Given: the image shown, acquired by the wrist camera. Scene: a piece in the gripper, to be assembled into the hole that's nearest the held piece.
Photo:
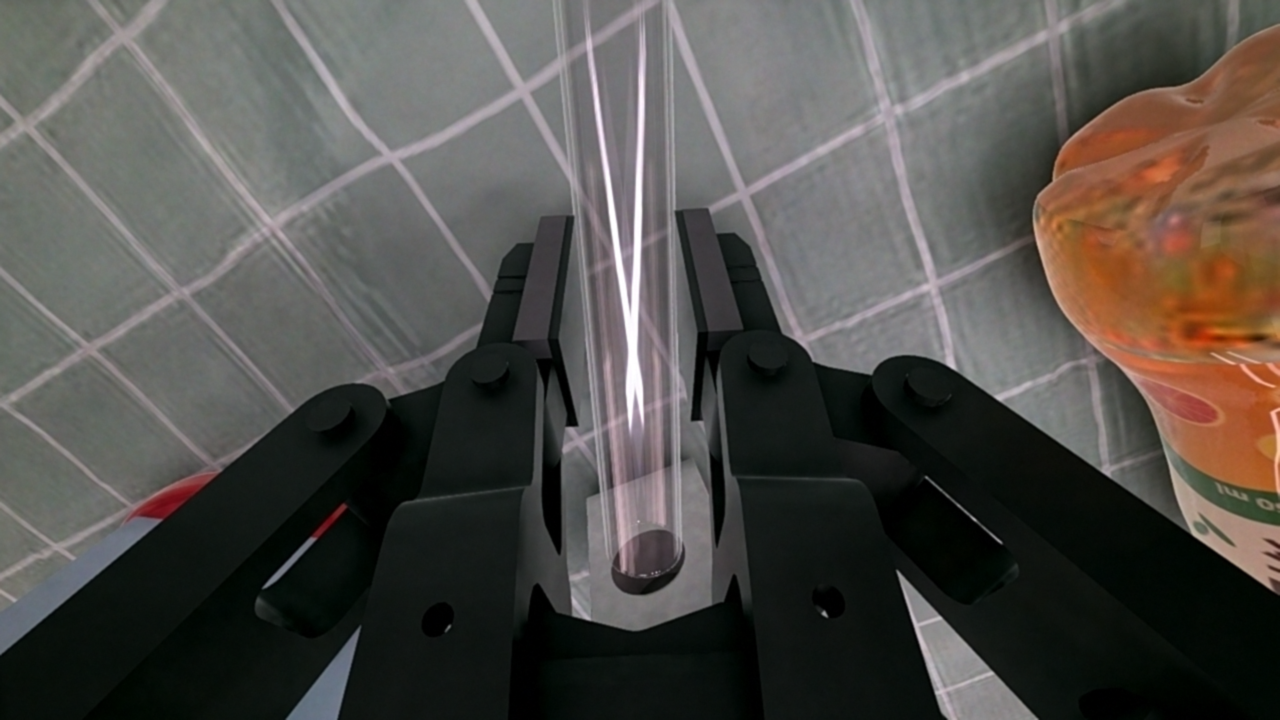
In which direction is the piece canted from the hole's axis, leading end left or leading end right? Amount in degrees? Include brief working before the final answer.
Leading end at (644, 548)
50 mm back along its center line: (633, 375)
If it were straight, that would be at (569, 390)
The difference has a component of 64.2 px right
At about 4.49 px/mm, that's 64.2 / 4.49 = 14.3 mm
Its tail end leans asin(14.3 / 50) = 17° that way, so its leading end points left
Answer: Left, 17°
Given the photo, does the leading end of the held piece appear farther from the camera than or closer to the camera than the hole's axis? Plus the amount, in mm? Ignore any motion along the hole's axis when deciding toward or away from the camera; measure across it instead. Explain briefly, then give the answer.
Leading end at (644, 548), hole at (647, 560)
Gap along the axis ≈ 3.9 mm
Pushed straight in, it lands at (648, 558)
Its miss has a component of 0.9 px farther from the camera
Scale that way ≈ 2.81 px/mm
Offset = 0.9 / 2.81 = 0.3 mm
Answer: Farther, 0.3 mm
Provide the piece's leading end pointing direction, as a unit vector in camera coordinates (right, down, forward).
[0.05, 0.93, 0.37]
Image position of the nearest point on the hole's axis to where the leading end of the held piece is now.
(642, 549)
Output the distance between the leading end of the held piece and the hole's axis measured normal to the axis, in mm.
0.5 mm
